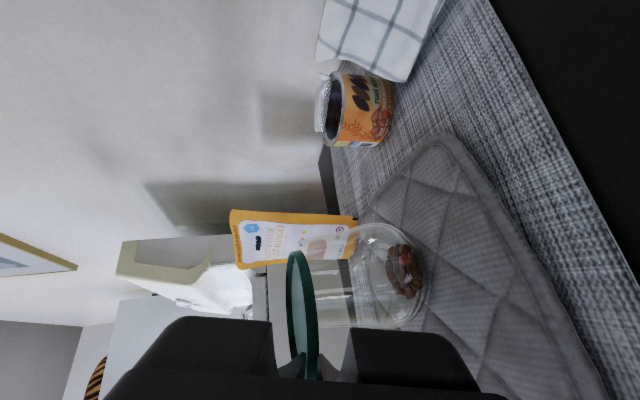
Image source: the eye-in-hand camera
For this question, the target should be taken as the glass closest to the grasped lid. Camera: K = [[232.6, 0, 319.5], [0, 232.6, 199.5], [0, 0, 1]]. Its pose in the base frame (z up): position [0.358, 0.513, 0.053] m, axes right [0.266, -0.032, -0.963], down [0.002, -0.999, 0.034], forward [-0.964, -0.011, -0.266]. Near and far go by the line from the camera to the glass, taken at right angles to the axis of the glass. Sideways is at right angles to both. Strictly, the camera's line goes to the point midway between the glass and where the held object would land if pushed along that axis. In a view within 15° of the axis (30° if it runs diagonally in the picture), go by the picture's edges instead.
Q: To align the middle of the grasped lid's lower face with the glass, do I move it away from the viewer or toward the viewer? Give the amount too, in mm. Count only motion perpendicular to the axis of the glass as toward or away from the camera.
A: Unclear from this view: somewhere between 3.0 mm away and 22.0 mm away. A closer look or another angle would help.
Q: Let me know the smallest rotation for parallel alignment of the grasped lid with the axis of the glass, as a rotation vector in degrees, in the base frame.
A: [1, 0, 0]
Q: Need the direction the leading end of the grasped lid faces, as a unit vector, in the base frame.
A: [-0.01, -0.02, -1.00]
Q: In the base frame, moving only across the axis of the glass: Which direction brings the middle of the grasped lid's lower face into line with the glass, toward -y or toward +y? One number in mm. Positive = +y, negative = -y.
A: 13.9
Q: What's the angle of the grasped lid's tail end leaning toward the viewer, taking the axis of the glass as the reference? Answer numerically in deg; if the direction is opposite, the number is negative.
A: 1
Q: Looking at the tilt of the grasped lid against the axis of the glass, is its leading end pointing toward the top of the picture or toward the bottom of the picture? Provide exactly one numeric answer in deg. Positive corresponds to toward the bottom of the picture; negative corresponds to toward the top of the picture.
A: 1
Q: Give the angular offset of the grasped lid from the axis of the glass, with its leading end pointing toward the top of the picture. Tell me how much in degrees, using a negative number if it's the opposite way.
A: -1
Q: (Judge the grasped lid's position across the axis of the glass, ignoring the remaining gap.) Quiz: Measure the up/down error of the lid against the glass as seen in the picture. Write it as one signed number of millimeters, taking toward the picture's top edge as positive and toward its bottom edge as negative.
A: -21.8 mm
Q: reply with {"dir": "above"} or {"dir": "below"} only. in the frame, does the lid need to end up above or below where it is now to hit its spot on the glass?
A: {"dir": "above"}
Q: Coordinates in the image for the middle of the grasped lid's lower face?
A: [302, 312]
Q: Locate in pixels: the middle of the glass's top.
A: [301, 282]
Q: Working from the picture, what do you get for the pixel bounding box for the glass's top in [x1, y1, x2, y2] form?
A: [294, 240, 311, 329]
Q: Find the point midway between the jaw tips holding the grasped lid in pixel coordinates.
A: [310, 359]
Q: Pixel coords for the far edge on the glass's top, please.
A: [295, 284]
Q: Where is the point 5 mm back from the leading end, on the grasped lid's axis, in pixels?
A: [295, 313]
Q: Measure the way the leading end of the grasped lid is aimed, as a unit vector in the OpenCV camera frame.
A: [0.96, -0.01, 0.27]
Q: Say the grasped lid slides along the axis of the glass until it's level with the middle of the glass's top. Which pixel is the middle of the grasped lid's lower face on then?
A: [307, 311]
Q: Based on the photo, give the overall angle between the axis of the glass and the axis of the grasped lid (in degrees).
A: 1 degree
